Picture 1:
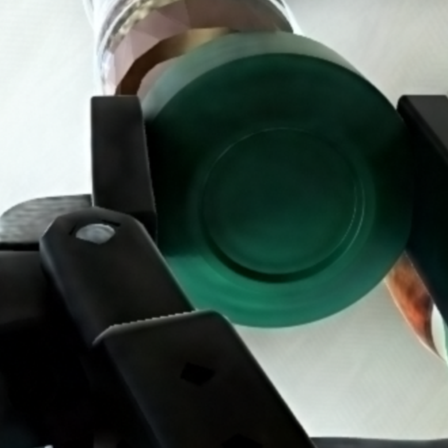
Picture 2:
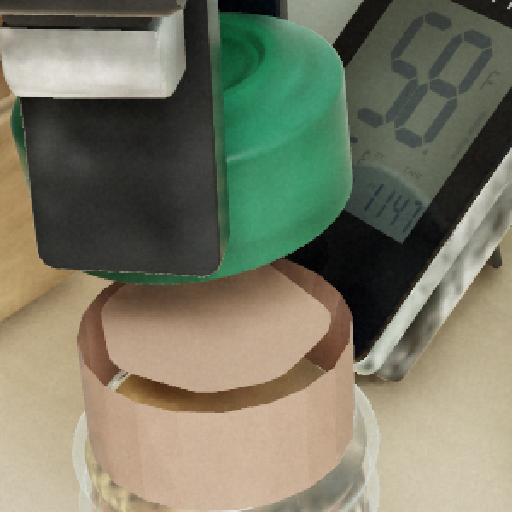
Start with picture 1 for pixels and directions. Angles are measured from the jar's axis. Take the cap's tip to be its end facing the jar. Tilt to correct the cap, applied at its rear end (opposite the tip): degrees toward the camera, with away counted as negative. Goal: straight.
-4.7°

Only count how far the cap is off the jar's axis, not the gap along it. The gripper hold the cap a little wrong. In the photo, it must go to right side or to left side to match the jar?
Left side

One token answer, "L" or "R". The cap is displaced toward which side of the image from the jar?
R

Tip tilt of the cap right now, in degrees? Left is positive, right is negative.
+2.2°

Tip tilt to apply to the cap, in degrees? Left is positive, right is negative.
-2.2°
